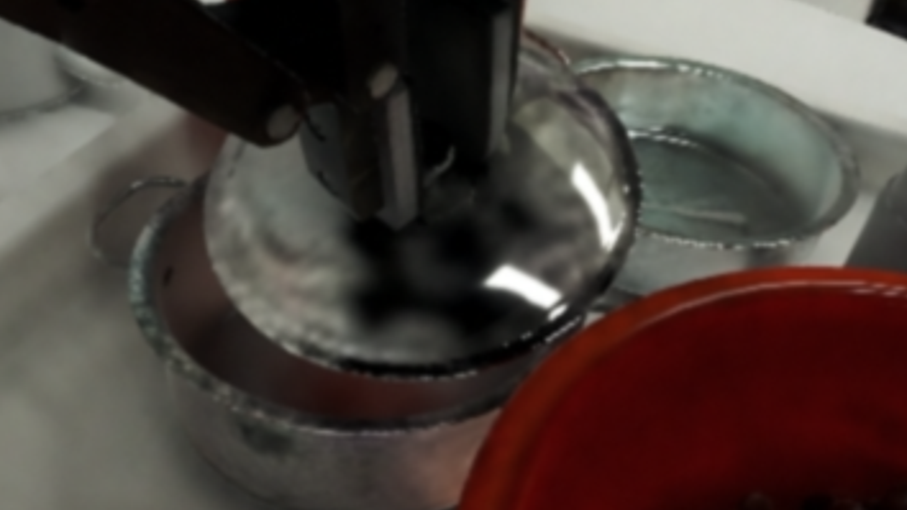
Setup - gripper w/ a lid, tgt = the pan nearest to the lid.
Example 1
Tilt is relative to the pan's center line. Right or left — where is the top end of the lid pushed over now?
It is pushed over to the left.
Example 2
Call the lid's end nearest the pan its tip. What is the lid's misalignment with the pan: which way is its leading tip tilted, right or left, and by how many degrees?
Right, 9 degrees
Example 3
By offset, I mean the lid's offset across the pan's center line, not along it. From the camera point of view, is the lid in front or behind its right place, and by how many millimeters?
Behind, 2.3 mm
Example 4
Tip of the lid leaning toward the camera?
No
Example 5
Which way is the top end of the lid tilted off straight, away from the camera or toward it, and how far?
Toward the camera, 16 degrees
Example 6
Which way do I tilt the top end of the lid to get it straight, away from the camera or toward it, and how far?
Away from the camera, 16 degrees
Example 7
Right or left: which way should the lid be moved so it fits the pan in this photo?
left
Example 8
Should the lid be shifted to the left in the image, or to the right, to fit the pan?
It should be shifted to the left.
